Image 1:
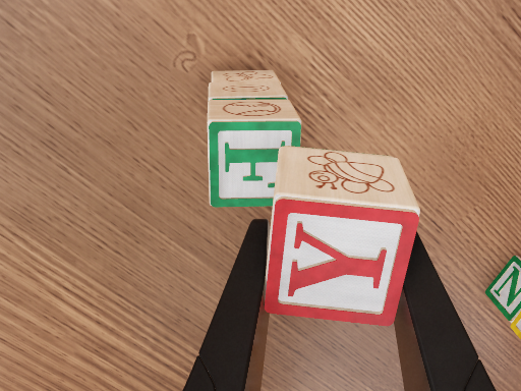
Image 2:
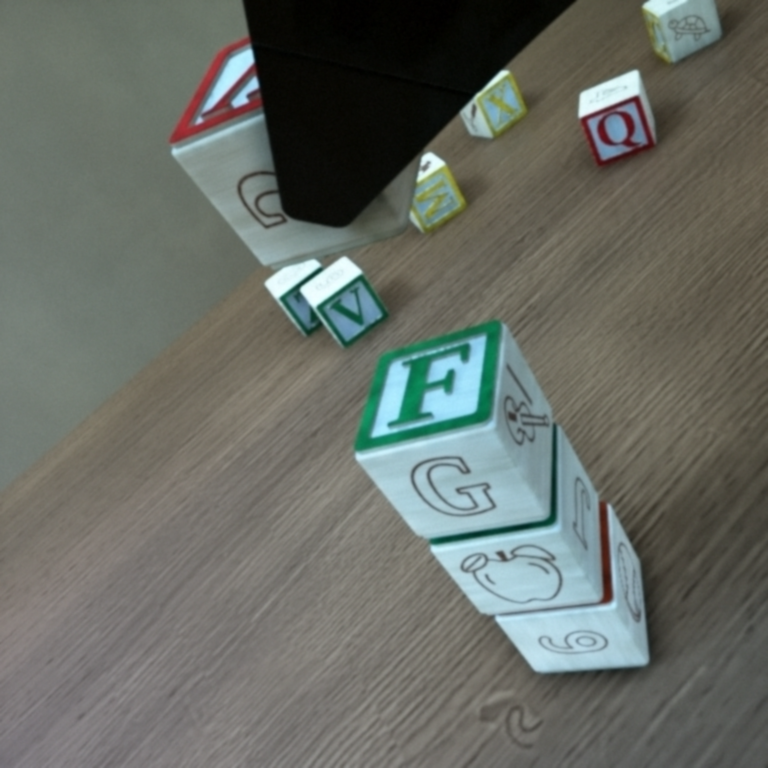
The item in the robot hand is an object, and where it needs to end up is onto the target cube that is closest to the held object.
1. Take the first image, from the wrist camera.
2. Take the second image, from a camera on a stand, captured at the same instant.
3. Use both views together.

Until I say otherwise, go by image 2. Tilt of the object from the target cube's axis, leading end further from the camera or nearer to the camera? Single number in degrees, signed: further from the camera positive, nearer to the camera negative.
9.6
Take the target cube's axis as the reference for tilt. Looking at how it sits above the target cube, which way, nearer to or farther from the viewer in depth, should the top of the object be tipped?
Away from the viewer
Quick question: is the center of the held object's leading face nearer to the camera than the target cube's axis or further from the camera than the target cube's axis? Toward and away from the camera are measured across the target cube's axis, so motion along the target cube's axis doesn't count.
further
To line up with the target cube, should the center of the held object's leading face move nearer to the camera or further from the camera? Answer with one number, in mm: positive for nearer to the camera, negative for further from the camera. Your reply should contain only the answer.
16.1
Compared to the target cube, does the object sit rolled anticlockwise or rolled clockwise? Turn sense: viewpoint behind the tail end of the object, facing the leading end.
clockwise
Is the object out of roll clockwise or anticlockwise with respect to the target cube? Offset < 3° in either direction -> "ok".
clockwise
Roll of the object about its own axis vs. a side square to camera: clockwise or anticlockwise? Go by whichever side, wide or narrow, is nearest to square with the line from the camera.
clockwise
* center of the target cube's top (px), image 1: (254, 165)
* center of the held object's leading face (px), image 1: (330, 201)
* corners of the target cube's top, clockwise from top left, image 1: (208, 121), (301, 121), (297, 205), (210, 207)
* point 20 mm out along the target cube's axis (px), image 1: (260, 190)
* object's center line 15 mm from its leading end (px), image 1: (333, 230)
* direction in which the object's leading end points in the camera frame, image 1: [0.07, -0.44, 0.89]
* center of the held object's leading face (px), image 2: (350, 201)
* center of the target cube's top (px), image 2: (428, 383)
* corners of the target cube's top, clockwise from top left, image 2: (380, 354), (501, 317), (489, 420), (351, 452)
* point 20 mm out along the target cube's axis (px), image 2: (379, 307)
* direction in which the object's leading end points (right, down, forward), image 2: [0.46, 0.58, 0.67]
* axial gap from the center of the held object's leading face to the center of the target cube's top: 34.1 mm
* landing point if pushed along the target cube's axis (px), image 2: (430, 331)
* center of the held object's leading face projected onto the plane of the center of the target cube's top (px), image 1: (308, 158)
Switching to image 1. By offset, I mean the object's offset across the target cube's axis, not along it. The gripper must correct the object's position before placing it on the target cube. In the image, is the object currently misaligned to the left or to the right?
To the right
